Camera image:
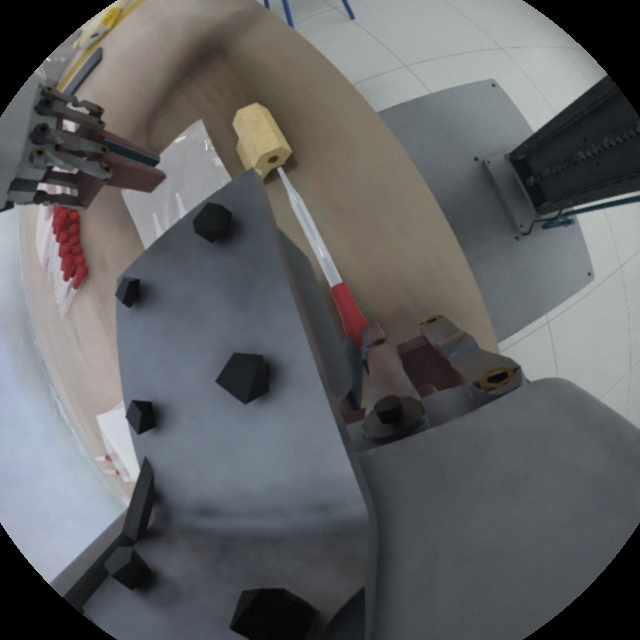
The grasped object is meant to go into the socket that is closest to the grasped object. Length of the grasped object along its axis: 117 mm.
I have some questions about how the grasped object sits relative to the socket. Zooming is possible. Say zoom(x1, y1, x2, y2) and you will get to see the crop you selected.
zoom(230, 120, 330, 220)
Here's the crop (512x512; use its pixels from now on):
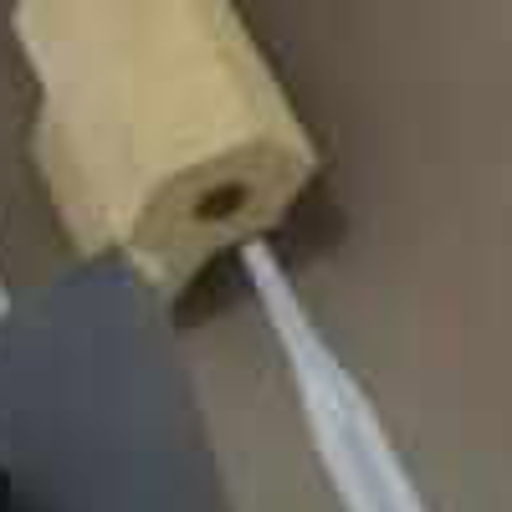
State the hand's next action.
Shift the grasped object 1 mm left and 3 mm towards the camera. Then push it straight in.
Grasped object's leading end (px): (252, 248)
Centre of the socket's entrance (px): (220, 202)
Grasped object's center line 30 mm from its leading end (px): (358, 456)
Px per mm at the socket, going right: 8.6
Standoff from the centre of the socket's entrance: 6 mm
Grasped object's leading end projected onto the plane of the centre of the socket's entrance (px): (232, 210)
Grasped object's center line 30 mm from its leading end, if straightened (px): (358, 455)
